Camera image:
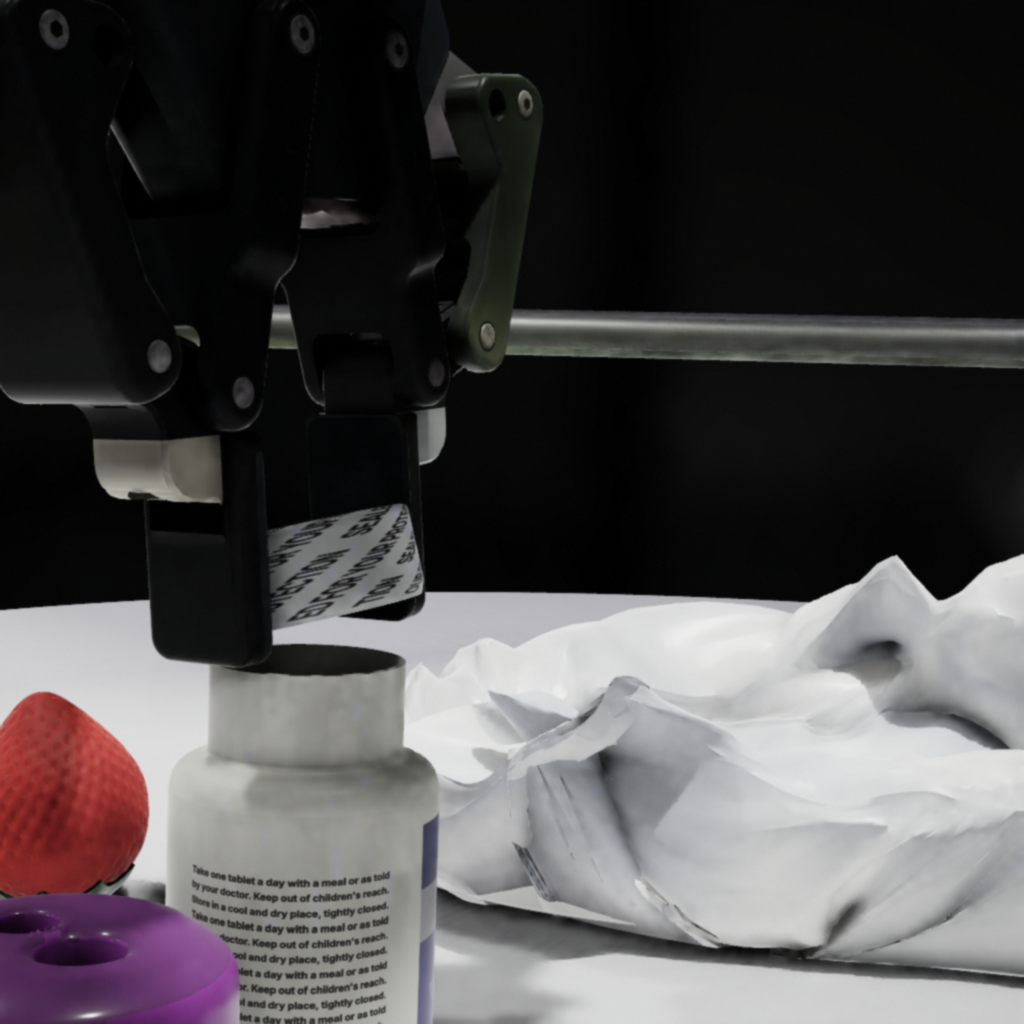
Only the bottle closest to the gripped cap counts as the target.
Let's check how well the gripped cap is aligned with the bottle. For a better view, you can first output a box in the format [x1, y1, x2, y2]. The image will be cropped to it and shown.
[130, 400, 540, 810]
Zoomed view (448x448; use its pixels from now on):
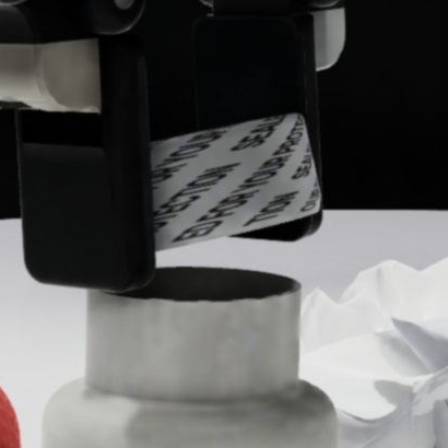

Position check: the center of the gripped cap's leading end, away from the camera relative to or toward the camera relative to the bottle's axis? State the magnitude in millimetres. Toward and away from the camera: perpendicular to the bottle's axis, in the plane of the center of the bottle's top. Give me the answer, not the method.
away, 5.2 mm

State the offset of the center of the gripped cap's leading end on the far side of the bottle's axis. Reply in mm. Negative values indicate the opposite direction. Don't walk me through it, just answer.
5.2

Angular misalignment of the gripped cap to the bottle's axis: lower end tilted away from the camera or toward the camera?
toward

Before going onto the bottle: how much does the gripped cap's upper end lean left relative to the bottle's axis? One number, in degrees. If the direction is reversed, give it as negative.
14

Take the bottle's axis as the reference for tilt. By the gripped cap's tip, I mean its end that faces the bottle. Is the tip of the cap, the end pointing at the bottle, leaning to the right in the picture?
Yes

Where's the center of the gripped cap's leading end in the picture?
(202, 237)

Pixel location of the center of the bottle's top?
(194, 283)

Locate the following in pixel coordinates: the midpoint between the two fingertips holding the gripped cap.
(183, 264)

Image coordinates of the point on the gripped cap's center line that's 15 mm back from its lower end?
(182, 145)

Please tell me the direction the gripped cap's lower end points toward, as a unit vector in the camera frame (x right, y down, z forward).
[0.21, 0.98, 0.00]

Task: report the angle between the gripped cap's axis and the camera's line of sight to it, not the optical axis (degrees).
88°

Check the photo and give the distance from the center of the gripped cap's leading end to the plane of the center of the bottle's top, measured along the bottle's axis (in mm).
6.6 mm

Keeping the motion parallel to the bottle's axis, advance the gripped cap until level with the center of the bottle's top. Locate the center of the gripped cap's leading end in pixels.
(201, 278)

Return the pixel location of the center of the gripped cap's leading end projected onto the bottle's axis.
(196, 241)

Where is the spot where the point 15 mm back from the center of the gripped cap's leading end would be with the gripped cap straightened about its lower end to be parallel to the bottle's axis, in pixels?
(205, 143)
